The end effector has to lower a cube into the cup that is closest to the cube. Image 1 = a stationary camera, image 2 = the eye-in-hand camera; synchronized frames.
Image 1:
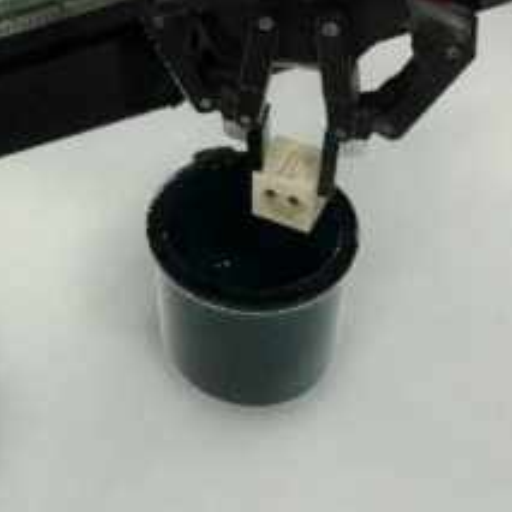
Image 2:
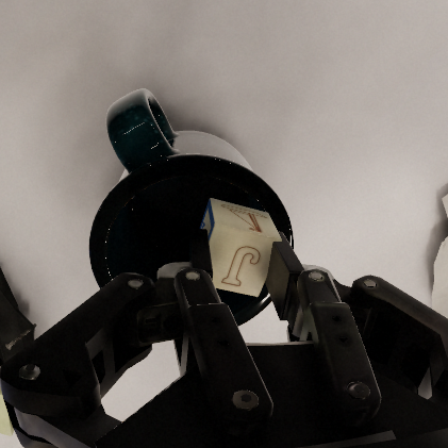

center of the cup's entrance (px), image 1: [250, 220]
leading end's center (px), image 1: [291, 204]
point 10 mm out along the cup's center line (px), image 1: [250, 206]
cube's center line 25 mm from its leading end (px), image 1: [292, 168]
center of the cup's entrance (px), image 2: [192, 258]
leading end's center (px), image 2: [230, 232]
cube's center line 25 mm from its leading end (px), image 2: [236, 257]
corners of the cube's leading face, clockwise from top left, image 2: [209, 196], [268, 212], [248, 264], [191, 251]
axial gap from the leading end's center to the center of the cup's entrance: 0.6 mm
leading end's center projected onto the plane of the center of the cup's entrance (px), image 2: [229, 231]
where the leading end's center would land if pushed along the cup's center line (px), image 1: [291, 204]
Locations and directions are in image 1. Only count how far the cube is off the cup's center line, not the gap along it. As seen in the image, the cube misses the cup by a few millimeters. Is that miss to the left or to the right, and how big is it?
To the right, 19.3 mm
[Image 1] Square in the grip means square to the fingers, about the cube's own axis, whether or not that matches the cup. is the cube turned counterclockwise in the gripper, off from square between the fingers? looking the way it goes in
no
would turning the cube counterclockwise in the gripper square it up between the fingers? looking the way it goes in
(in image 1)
yes
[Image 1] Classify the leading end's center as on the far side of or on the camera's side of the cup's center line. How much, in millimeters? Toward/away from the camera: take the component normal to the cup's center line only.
far side, 12.5 mm
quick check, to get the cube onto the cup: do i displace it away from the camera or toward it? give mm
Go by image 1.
toward the camera, 12.5 mm
